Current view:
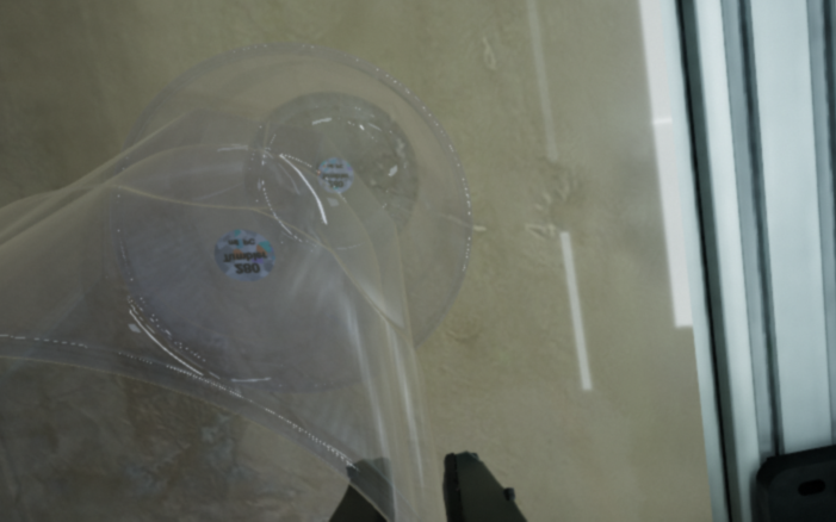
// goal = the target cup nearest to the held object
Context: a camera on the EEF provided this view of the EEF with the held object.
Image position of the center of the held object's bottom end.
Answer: [247, 248]
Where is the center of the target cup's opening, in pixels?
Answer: [293, 228]
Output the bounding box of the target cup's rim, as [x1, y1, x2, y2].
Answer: [121, 52, 462, 383]
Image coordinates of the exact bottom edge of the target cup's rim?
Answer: [301, 386]
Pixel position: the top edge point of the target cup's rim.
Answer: [284, 52]
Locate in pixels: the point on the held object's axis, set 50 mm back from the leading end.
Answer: [178, 406]
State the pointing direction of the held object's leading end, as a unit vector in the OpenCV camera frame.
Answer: [-0.04, -0.46, 0.89]
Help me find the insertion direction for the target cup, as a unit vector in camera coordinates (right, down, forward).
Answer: [-0.05, -0.22, 0.97]
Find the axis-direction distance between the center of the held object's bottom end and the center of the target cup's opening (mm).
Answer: 11.2 mm
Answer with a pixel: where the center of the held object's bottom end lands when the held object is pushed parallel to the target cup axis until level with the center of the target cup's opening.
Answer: [259, 237]
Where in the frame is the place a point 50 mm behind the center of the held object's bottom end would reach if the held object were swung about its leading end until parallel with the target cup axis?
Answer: [168, 331]
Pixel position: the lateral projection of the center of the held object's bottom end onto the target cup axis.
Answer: [284, 239]
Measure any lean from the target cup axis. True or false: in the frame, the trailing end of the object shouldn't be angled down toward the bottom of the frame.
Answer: True
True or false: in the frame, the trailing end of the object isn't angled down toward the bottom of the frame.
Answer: False
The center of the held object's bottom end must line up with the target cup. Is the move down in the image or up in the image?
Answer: up
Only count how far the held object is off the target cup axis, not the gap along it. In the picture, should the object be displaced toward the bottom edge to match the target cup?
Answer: No
